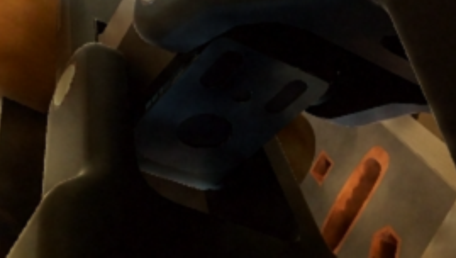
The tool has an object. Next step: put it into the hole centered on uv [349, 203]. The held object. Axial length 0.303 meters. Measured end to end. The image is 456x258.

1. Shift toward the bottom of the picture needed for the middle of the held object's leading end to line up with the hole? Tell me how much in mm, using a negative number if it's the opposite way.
+2.3

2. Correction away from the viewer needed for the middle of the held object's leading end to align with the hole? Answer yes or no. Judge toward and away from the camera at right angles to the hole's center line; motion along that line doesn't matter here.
Yes
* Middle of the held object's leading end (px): [299, 169]
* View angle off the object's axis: 57°
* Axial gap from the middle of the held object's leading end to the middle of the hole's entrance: 20.2 mm
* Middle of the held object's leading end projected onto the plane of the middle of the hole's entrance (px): [372, 202]
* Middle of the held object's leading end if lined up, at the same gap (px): [278, 172]
